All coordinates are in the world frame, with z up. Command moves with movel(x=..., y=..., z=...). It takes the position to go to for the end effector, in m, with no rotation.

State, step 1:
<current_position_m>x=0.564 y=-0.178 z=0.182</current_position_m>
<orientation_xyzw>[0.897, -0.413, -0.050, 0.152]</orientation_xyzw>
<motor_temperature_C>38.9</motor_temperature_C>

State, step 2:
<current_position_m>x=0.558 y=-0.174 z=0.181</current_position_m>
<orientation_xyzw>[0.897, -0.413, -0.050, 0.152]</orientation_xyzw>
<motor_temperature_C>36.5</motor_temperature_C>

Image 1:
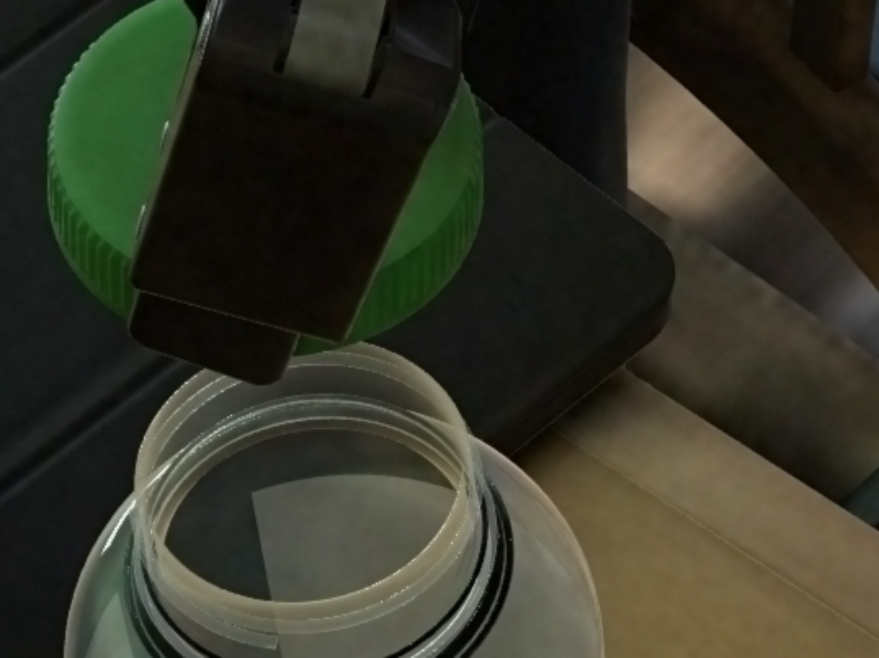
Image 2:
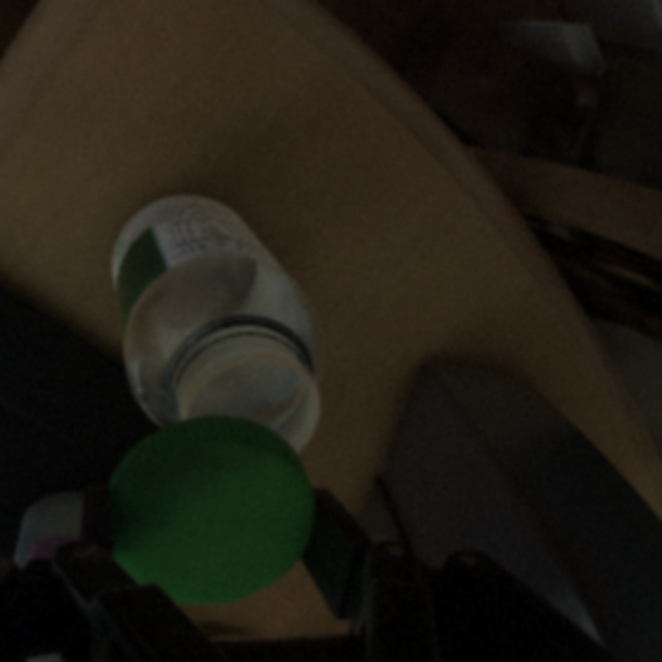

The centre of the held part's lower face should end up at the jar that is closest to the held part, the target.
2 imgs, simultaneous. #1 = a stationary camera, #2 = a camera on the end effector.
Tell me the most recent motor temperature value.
36.5 C
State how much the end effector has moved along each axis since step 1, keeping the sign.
x=-0.006 y=0.004 z=-0.001
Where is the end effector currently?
x=0.558 y=-0.174 z=0.181
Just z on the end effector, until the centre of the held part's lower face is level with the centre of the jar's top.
movel(x=0.558, y=-0.174, z=0.145)
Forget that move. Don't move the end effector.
movel(x=0.558, y=-0.174, z=0.181)
